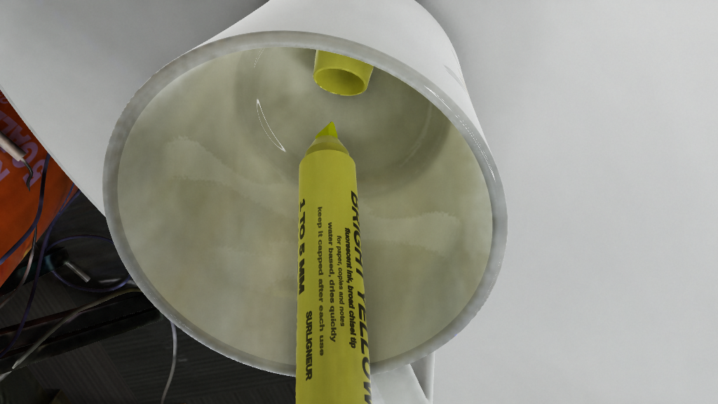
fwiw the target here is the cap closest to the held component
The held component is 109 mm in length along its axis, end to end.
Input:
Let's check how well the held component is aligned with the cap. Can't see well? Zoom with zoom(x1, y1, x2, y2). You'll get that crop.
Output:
zoom(220, 0, 420, 200)
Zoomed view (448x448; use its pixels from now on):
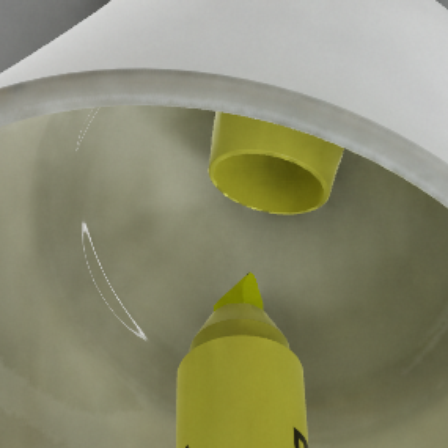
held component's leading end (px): [240, 279]
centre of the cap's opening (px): [268, 184]
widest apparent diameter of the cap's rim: 113 px
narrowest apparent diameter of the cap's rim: 55 px
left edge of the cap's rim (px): [213, 171]
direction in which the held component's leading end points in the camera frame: [-0.05, -0.81, 0.58]
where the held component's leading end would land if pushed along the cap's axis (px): [256, 207]
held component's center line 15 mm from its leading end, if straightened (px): [218, 383]
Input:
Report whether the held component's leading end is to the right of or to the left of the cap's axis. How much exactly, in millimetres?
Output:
0.9 mm left
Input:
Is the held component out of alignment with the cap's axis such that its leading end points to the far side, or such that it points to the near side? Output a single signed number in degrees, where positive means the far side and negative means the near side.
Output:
+18
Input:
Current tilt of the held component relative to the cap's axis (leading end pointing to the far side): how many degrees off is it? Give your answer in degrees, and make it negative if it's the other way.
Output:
+18
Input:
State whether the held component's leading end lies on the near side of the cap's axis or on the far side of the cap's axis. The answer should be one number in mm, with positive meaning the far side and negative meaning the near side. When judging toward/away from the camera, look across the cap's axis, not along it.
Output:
+7.0
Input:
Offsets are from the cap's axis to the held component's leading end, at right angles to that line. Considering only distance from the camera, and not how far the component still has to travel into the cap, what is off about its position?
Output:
It is too far from the camera
